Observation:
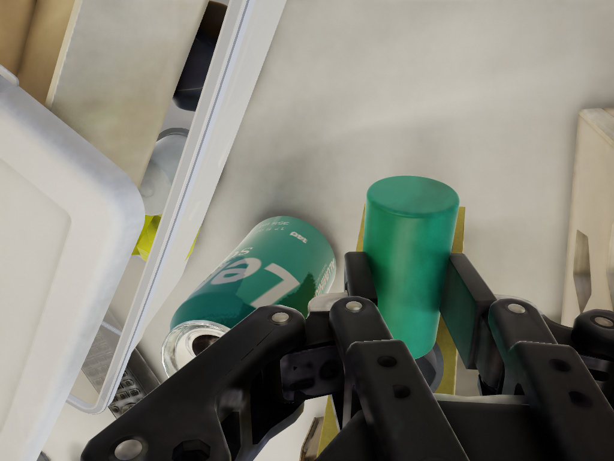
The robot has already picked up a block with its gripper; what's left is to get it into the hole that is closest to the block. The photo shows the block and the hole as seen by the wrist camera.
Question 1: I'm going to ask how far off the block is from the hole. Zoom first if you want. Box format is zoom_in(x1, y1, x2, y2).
zoom_in(210, 111, 560, 461)
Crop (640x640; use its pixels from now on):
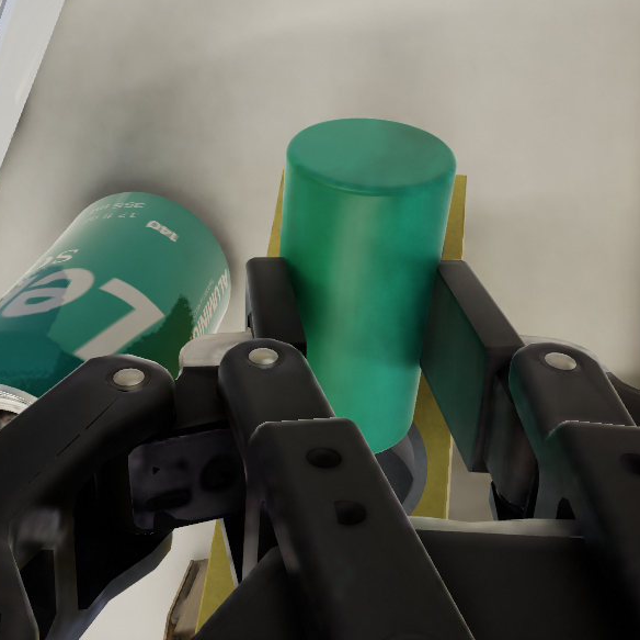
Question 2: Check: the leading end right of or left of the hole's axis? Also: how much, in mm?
Right, 2.0 mm
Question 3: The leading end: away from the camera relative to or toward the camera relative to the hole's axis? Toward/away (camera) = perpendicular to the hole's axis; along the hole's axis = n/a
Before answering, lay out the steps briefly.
Leading end at (340, 407), hole at (344, 461)
Gap along the axis ≈ 18.5 mm
Pushed straight in, it lands at (347, 438)
Its miss has a component of 21.9 px away from the camera
Scale that way ≈ 4.39 px/mm
Offset = 21.9 / 4.39 = 5.0 mm
Answer: Away
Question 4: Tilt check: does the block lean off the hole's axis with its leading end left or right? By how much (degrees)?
Left, 15 deg
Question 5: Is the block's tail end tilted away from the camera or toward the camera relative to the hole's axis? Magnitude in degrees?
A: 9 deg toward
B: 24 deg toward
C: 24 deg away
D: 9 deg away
C
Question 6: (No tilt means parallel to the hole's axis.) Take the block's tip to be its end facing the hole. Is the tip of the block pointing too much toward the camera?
Yes
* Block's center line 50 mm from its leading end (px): (363, 198)
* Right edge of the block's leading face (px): (410, 405)
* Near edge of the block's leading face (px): (362, 459)
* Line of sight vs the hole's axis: 19 deg
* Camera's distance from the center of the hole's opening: 20.9 cm
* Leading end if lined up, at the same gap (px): (336, 431)
